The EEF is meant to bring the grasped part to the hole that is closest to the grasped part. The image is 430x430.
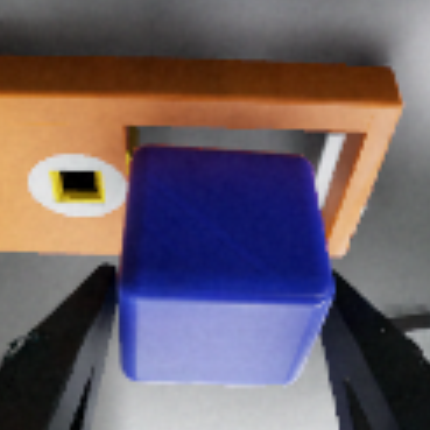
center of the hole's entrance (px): (238, 190)
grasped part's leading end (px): (215, 201)
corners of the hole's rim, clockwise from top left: (123, 126), (366, 132), (328, 240), (130, 238)
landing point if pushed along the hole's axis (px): (214, 185)
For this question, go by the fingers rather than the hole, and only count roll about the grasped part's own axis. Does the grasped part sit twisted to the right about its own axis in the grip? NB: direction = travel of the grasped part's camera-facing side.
yes
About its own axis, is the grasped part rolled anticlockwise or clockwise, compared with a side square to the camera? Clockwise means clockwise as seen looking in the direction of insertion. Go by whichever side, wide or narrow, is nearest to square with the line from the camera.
clockwise
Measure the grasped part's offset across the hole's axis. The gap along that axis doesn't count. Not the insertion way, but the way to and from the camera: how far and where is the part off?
3 mm too close to the camera
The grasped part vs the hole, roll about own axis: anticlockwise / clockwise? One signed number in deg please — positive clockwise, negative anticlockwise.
3
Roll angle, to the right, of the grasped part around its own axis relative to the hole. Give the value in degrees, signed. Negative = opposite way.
3
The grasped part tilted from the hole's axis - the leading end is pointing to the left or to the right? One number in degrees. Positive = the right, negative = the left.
0
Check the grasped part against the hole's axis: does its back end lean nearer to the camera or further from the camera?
nearer
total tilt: 6°
